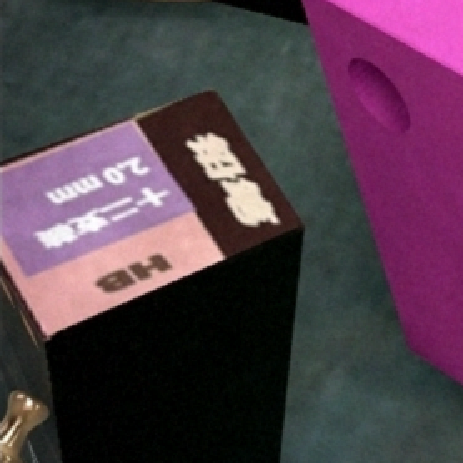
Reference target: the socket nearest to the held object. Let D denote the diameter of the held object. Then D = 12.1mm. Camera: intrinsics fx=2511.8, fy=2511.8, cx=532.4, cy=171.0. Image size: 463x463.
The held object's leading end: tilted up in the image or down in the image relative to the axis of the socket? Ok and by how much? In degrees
up, 20°
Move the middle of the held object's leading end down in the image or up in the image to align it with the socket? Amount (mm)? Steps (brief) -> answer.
Leading end at (34, 397), socket at (379, 95)
Gap along the axis ≈ 90.6 mm
Pushed straight in, it lands at (392, 123)
Its miss has a component of 30.1 px down in the image
Scale that way ≈ 5.03 px/mm
Offset = 30.1 / 5.03 = 6.0 mm
Answer: up, 6.0 mm
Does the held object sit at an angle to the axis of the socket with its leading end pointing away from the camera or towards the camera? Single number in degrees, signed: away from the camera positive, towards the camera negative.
-10
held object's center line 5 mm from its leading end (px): (19, 420)
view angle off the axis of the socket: 66°
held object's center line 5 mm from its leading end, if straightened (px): (13, 413)
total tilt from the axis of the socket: 22°
